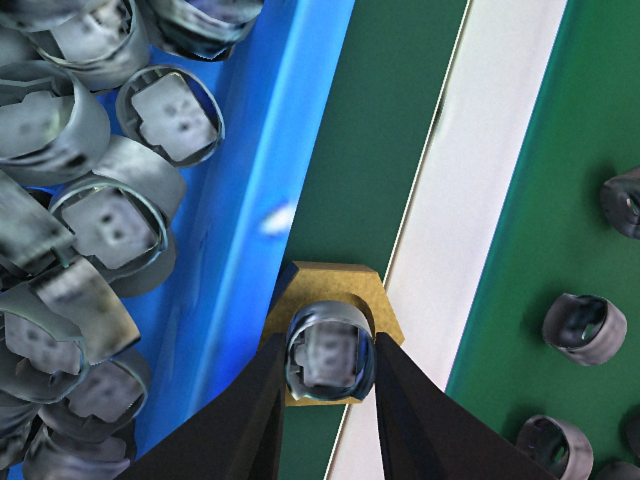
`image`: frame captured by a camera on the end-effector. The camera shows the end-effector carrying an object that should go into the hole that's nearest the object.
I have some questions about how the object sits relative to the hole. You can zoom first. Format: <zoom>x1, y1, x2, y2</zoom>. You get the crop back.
<zoom>140, 210, 380, 450</zoom>
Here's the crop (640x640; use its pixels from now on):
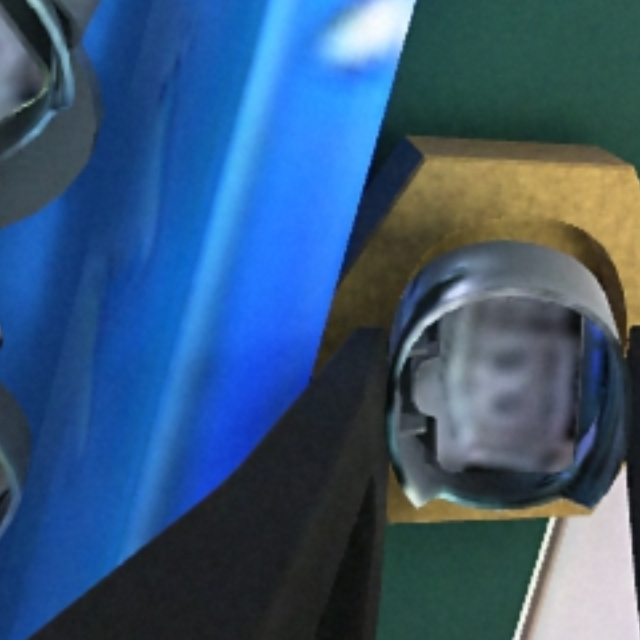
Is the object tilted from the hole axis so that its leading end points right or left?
Right
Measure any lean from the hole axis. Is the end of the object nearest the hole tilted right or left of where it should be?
right
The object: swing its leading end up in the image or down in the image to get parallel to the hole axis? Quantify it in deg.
Down, 5°
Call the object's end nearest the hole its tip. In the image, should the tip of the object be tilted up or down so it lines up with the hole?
down
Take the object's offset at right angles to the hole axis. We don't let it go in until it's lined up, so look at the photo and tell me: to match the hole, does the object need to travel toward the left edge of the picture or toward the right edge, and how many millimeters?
Toward the right edge, 4.6 mm
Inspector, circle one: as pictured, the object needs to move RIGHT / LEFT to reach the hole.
Right
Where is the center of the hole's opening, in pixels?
(512,345)
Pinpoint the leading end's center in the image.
(502,357)
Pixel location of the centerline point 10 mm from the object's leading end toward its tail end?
(507,403)
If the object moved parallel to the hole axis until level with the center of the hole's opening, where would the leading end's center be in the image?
(476,320)
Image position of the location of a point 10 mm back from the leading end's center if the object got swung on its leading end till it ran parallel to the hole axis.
(527,394)
